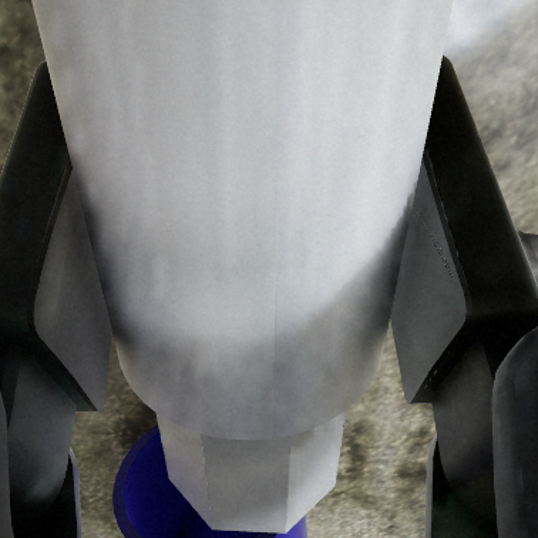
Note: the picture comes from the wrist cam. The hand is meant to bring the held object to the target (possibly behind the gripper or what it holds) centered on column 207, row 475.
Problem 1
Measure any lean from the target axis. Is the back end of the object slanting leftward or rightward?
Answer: It slants rightward.
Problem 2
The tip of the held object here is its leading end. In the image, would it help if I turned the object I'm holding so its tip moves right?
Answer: Yes
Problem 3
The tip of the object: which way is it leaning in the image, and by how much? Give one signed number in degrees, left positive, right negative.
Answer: 4°
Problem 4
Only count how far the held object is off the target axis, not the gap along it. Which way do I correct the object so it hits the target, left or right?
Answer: left
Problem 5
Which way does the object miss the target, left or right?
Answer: right
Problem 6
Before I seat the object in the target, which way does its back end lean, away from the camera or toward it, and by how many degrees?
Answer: Toward the camera, by 8 degrees.
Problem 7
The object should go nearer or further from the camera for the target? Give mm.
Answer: Further, 3.2 mm.
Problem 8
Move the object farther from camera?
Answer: Yes
